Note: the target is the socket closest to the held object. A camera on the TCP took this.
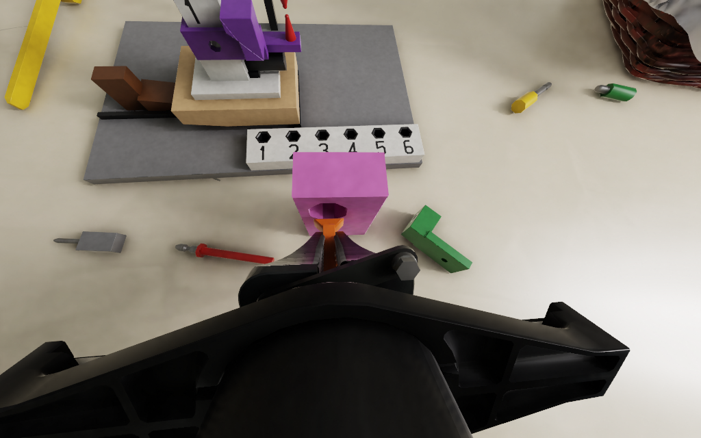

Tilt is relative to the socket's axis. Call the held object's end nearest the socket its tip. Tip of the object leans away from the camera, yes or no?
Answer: Yes

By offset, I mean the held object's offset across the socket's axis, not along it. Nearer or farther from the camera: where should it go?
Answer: nearer

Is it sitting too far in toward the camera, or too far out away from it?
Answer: Too far out away from it

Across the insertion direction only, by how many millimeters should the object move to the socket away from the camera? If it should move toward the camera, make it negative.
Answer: -8.5 mm
